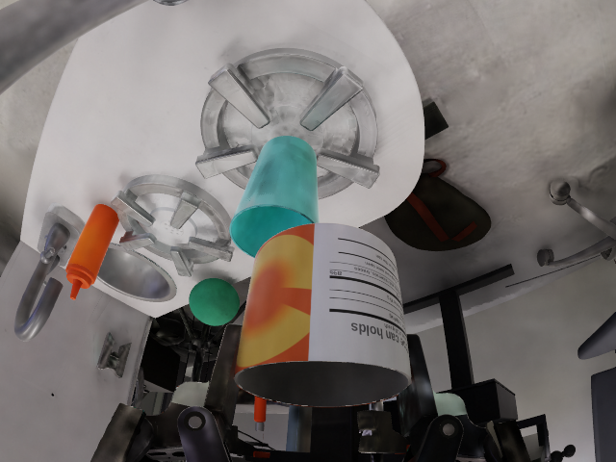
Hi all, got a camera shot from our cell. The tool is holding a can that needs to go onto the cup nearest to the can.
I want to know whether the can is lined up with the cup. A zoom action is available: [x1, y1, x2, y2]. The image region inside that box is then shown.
[180, 120, 470, 410]
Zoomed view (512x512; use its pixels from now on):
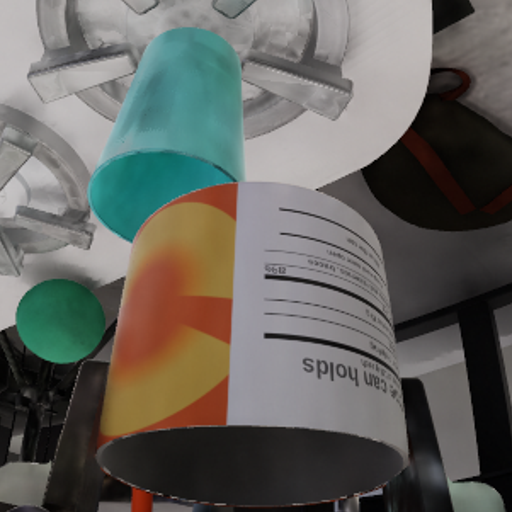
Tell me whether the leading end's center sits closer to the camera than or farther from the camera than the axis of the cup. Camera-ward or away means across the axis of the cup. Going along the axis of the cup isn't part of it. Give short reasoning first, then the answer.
Leading end at [256, 267], cup at [166, 207]
Gap along the axis ≈ 23.7 mm
Pushed straight on, it lands at [258, 197]
Its miss has a component of 19.2 px closer to the camera
Scale that way ≈ 2.16 px/mm
Offset = 19.2 / 2.16 = 8.9 mm
Final answer: closer
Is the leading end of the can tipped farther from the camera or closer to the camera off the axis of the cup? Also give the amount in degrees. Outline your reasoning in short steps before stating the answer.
If it were straight, the can would be seen about 58° from end-on
It's seen about 54° from end-on
Its back end leans 58 - 54 = 4° closer to the camera, so its leading end points farther from the camera
Final answer: farther, 4 degrees
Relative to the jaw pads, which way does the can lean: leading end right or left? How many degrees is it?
0 degrees
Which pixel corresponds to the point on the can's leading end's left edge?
[131, 256]
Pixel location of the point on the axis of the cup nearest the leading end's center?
[156, 275]
